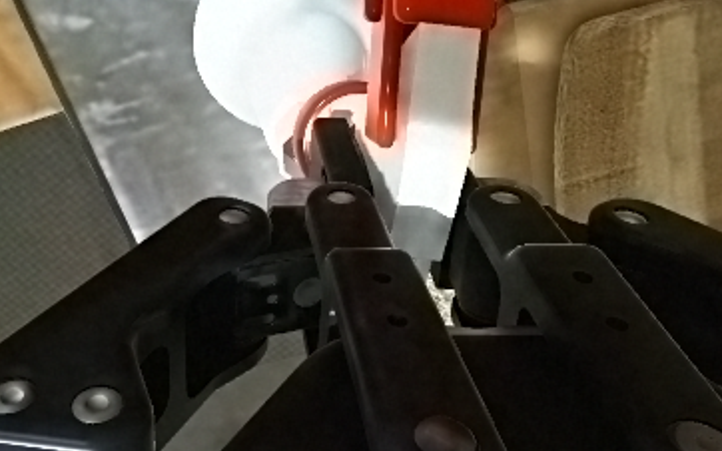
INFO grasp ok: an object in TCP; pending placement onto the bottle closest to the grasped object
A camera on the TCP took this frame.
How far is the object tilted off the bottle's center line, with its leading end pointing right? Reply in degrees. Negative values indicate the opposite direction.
-6

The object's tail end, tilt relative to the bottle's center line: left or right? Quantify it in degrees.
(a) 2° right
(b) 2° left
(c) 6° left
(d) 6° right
d

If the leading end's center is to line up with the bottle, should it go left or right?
left

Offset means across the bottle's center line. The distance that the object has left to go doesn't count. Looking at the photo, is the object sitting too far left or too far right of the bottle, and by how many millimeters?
Too far right, 9.6 mm

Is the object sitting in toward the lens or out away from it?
in

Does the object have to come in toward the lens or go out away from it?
out

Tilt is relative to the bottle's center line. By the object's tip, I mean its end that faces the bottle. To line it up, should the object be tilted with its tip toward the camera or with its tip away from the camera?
Tilt it 23° with its tip toward the camera.

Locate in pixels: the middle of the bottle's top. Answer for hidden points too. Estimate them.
[320, 154]

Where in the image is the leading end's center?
[351, 139]

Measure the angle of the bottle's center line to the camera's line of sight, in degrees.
32

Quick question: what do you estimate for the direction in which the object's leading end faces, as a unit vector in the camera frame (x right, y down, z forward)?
[0.01, -0.06, 1.00]

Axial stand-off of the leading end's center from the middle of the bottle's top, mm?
12.6 mm

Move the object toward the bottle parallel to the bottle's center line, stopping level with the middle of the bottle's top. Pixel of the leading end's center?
[345, 117]
